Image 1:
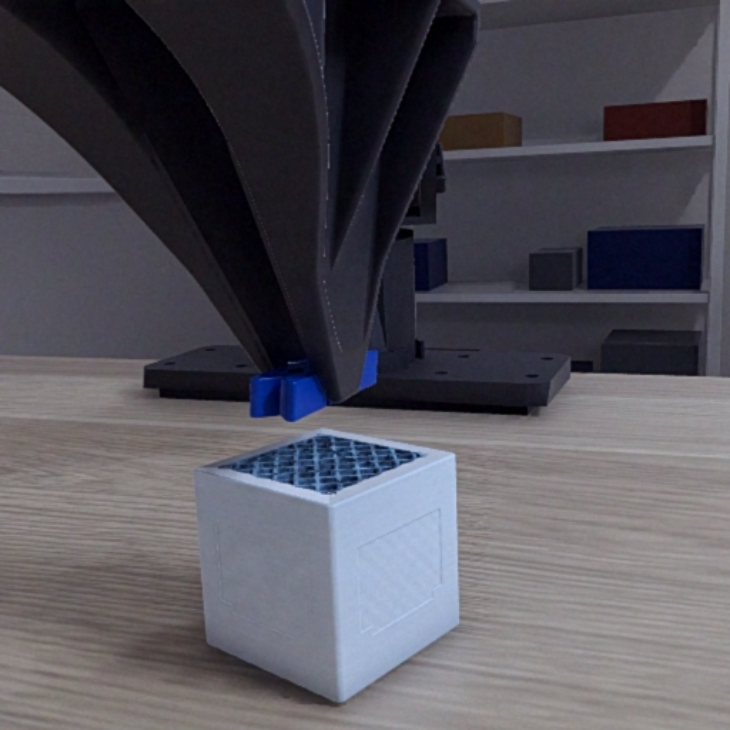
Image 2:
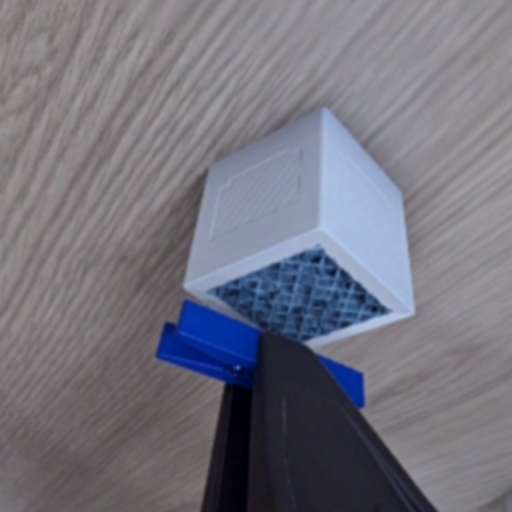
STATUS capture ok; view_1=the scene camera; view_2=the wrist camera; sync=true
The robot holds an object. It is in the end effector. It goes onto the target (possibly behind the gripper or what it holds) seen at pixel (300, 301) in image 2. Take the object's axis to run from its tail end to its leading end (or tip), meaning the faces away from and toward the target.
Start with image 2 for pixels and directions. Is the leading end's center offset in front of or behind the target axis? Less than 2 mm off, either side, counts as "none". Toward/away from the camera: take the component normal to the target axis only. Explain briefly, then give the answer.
Image 2: leading end at (269, 346), target at (300, 301)
Image 1: leading end at (318, 399), target at (325, 461)
Let g be the gap along the axis, d the offset away from image 2's camera, and s the offset to the right in image 2
s ≈ -6.3 mm
In image 2 it looks 9.7 mm out along the axis: 0.85 g + 0.53 d + 0.01 s = 9.7
In image 1 it looks -0.7 mm across the axis (right is positive): -0.99 d + 0.12 s = -0.7
Solving: g = 11.5 mm, d = -0.1 mm
Final answer: none
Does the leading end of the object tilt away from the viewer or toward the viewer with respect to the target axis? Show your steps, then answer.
If it were straight, the object would be seen about 62° from end-on
It's seen about 58° from end-on
Its tail end leans 62 - 58 = 4° toward the viewer, so its leading end points away from the viewer
Final answer: away
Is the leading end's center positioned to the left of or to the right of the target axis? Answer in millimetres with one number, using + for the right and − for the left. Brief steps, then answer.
Leading end at (269, 346), target at (300, 301)
Gap along the axis ≈ 11.6 mm
Pushed straight on, it lands at (273, 299)
Its miss has a component of 27.5 px to the left
Scale that way ≈ 4.37 px/mm
Offset = 27.5 / 4.37 = 6.3 mm
Final answer: -6.3
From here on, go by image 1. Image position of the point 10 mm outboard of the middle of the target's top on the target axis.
(322, 414)
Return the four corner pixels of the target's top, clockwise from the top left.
(188, 469), (321, 427), (459, 453), (330, 507)
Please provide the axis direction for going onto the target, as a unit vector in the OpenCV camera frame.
[0.04, 0.98, 0.18]
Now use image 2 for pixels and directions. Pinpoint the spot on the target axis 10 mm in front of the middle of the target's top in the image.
(298, 341)
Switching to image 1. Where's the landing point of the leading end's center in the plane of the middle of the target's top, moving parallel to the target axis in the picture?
(321, 453)
